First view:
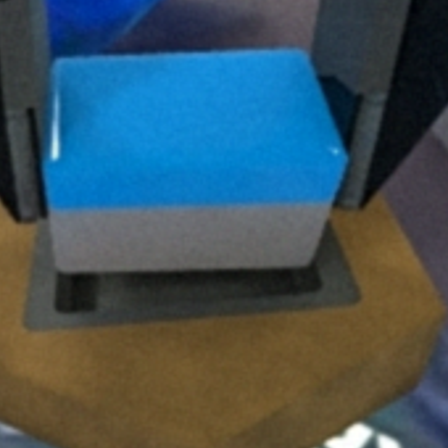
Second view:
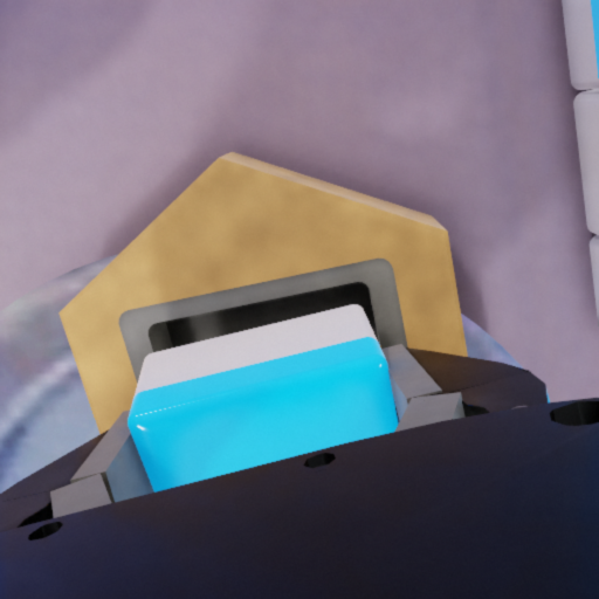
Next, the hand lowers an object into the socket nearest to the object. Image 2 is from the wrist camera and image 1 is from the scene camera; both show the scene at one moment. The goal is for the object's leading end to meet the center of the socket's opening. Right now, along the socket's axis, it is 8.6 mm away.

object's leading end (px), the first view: x=176, y=211
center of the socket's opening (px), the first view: x=178, y=242
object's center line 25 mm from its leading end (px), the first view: x=185, y=110
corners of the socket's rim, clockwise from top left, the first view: x=63, y=205, x=284, y=181, x=326, y=291, x=52, y=314
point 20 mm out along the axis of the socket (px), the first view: x=174, y=165
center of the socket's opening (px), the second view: x=273, y=379
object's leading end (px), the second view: x=270, y=393
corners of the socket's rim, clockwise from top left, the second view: x=145, y=325, x=367, y=279, x=397, y=430, x=188, y=469
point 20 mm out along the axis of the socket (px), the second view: x=267, y=415
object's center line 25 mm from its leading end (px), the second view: x=276, y=457
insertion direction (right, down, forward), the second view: [0.03, -0.28, 0.96]
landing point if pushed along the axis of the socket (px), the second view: x=273, y=379
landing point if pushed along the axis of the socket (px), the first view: x=177, y=242
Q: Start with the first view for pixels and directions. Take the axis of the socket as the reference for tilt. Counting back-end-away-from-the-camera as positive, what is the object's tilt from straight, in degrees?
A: -8 degrees
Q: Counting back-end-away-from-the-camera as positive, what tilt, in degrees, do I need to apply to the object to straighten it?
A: 8 degrees
